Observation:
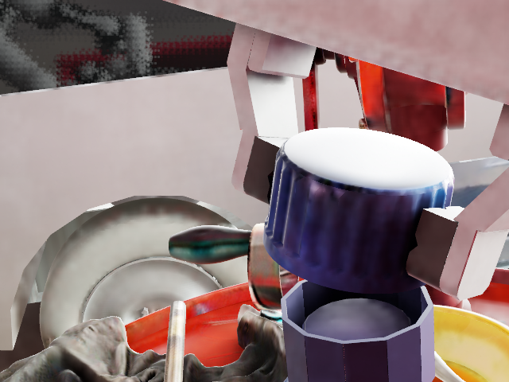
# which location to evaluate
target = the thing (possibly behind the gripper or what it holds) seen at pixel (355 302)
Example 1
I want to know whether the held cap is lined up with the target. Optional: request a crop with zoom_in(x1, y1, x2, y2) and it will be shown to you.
zoom_in(210, 80, 500, 370)
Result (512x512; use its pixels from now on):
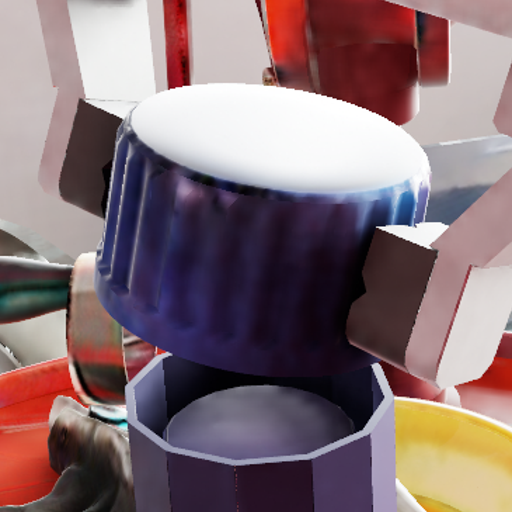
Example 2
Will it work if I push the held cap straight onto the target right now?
Not yet. Swing the held cap's upper end 11.2° left and 2.2° farther from the camera, pivoting on its lower end. Then push it straight on.
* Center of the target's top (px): (255, 392)
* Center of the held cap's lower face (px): (250, 293)
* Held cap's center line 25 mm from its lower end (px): (274, 142)
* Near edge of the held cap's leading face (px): (253, 374)
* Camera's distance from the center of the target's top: 22.1 cm
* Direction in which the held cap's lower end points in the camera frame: [-0.09, 0.91, 0.41]
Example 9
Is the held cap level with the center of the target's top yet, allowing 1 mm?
No
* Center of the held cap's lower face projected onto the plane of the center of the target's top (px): (256, 392)
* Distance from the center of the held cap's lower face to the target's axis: 0.1 mm
